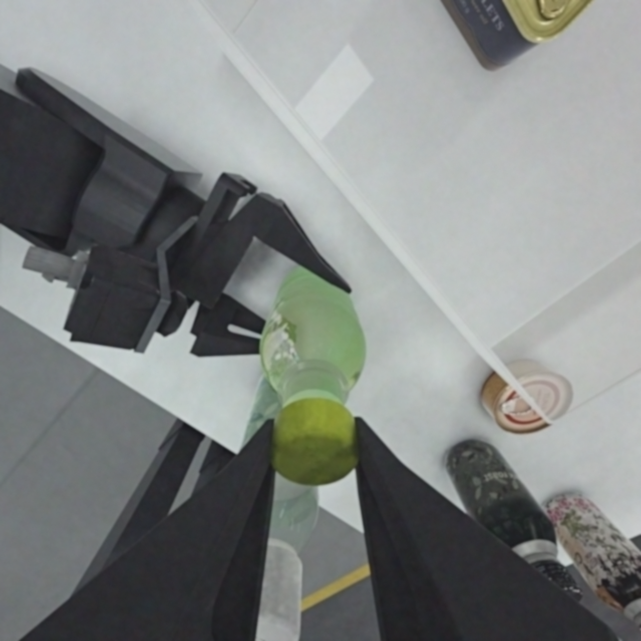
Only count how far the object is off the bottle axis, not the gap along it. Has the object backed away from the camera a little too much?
No

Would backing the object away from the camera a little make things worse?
No

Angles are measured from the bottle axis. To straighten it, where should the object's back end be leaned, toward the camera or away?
It should be leaned toward the camera.
